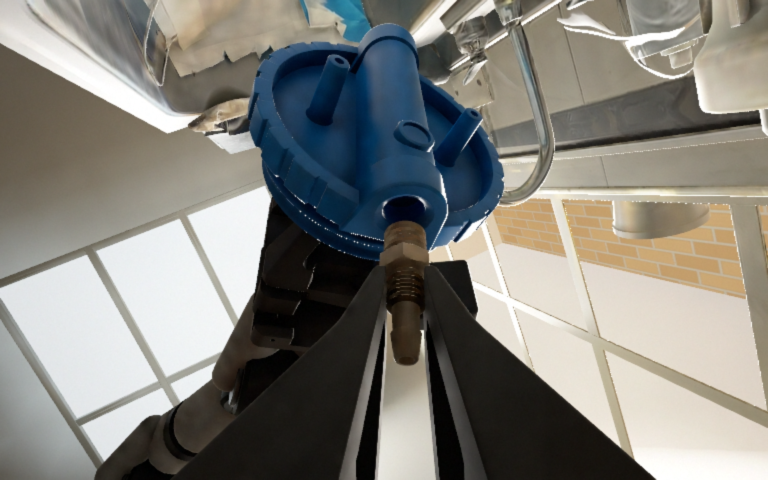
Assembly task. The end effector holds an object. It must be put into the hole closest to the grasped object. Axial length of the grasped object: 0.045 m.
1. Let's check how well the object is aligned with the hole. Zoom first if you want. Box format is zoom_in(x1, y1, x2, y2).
zoom_in(240, 140, 510, 410)
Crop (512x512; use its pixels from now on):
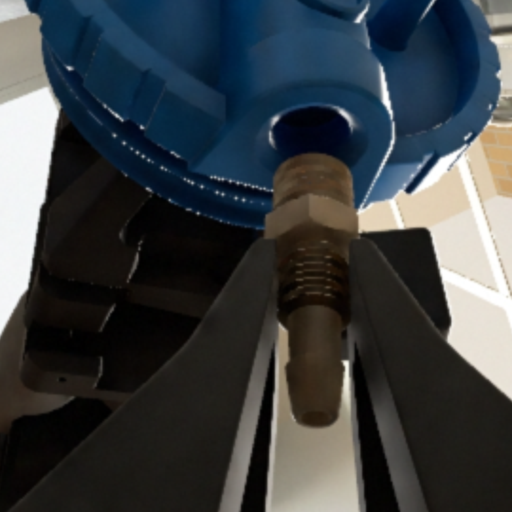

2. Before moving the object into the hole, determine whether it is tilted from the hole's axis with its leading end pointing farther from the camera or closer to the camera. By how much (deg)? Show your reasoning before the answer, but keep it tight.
Leading end at (312, 179)
30 mm back along its center line: (314, 325)
If it were straight, that would be at (328, 336)
The difference has a component of 10.9 px closer to the camera
At about 3.41 px/mm, that's 10.9 / 3.41 = 3.2 mm
Its rear end leans asin(3.2 / 30) = 6° that way, so its leading end points farther from the camera
Answer: Farther, 6 degrees

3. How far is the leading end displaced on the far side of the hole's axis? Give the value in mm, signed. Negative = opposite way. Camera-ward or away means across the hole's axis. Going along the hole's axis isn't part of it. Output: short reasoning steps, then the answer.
Leading end at (312, 179), hole at (311, 144)
Gap along the axis ≈ 3.3 mm
Pushed straight in, it lands at (311, 165)
Its miss has a component of 20.7 px farther from the camera
Scale that way ≈ 3.92 px/mm
Offset = 20.7 / 3.92 = 5.3 mm
Answer: 5.3

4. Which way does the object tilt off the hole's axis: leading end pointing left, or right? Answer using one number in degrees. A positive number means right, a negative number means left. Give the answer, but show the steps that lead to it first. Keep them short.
Leading end at (312, 179)
30 mm back along its center line: (314, 325)
If it were straight, that would be at (328, 336)
The difference has a component of 12.9 px left
At about 6.95 px/mm, that's 12.9 / 6.95 = 1.9 mm
Its rear end leans asin(1.9 / 30) = 4° that way, so its leading end points right
Answer: 4
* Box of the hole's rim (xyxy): [259, 107, 362, 177]
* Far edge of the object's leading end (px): (315, 206)
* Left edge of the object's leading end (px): (273, 181)
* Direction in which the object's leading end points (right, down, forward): [0.03, -0.70, 0.71]
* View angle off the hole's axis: 47 degrees
